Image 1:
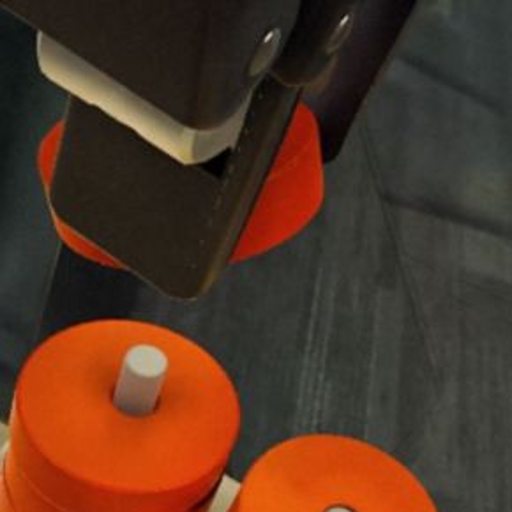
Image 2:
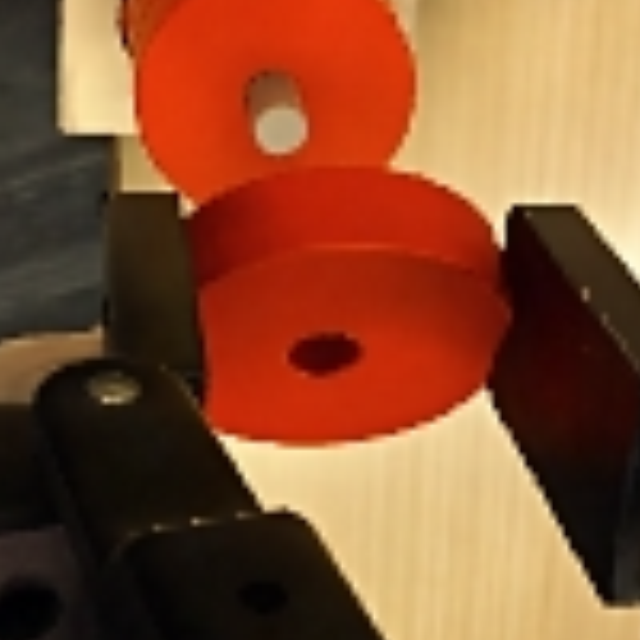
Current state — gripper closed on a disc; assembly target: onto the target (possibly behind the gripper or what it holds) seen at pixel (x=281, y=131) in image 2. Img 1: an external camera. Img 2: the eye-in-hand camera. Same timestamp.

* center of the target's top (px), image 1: [147, 359]
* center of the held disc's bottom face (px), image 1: [192, 200]
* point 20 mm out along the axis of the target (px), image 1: [174, 274]
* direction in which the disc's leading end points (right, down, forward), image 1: [0.01, 0.79, 0.61]
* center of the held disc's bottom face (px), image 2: [321, 273]
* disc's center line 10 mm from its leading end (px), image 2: [332, 355]
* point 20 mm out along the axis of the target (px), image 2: [301, 204]
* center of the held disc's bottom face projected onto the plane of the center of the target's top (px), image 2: [282, 135]
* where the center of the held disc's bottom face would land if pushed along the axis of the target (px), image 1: [143, 358]
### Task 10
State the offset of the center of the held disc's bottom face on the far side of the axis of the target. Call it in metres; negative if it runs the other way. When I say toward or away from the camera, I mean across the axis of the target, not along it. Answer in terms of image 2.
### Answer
0.001
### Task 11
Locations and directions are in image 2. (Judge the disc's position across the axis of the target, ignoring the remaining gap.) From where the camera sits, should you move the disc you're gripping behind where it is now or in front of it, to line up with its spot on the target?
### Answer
In front
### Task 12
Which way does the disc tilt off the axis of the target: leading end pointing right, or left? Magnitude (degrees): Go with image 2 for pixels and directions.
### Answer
right, 6.9 degrees
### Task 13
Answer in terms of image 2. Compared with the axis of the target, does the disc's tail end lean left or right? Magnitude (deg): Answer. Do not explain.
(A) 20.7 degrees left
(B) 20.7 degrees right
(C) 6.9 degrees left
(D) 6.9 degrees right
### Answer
C
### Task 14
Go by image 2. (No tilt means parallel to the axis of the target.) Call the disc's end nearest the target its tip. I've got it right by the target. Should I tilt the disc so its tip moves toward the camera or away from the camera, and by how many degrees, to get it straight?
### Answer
Tip away from the camera, 24.2°
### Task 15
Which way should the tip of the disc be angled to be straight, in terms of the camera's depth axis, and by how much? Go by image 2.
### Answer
Away from the camera, 24.2°
